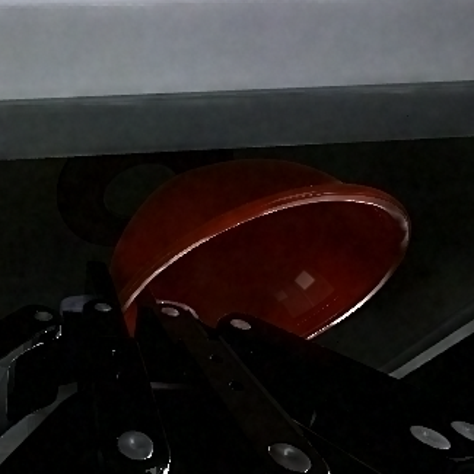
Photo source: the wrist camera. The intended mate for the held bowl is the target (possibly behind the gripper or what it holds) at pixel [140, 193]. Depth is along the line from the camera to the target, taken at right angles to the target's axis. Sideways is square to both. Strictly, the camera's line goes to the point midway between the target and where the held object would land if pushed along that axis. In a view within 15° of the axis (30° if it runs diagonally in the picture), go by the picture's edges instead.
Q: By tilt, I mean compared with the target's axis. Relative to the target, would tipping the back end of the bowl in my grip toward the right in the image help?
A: No

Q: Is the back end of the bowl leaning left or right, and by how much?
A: Right, 6°

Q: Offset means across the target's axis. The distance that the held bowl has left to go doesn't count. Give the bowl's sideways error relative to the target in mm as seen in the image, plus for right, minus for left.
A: +17 mm

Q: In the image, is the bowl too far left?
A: No

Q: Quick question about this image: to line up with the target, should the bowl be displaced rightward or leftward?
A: It should be displaced leftward.
